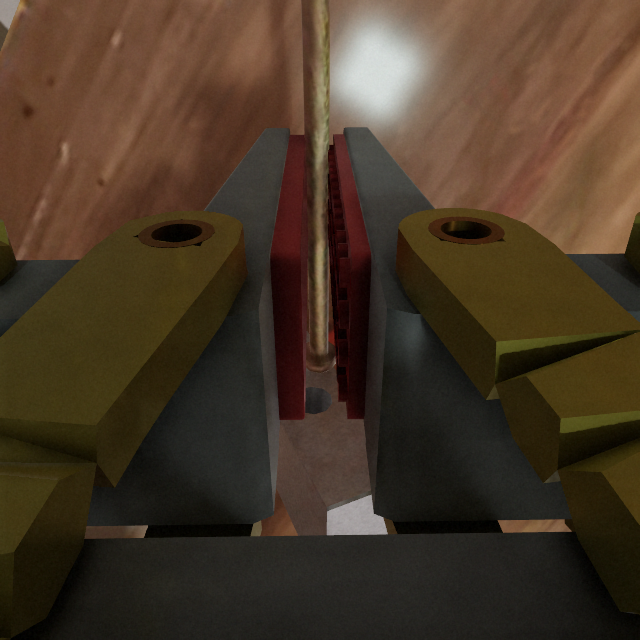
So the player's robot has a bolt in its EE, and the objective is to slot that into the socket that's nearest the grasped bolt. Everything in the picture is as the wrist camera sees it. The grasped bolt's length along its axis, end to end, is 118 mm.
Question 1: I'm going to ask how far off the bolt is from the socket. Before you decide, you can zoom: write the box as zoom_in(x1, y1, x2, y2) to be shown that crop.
zoom_in(210, 220, 440, 450)
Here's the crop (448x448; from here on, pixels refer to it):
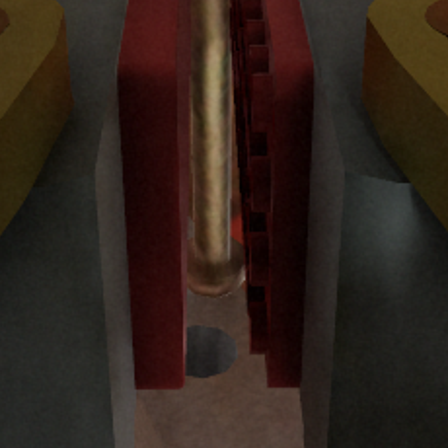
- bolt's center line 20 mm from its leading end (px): (211, 157)
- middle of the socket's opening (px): (199, 350)
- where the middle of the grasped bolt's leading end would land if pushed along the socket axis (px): (212, 347)
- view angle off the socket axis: 47°

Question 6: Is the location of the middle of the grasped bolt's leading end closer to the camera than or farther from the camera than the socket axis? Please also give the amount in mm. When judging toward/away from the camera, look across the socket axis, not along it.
0.7 mm farther

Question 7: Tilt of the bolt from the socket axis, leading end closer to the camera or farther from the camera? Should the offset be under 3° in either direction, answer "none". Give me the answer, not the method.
farther

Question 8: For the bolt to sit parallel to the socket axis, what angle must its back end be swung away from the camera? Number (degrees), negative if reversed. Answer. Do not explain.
7
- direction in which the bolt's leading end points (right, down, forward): [0.01, 0.75, 0.66]
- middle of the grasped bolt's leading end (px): (212, 278)
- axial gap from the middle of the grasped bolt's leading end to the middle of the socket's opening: 12.0 mm
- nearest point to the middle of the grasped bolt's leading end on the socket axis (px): (199, 281)
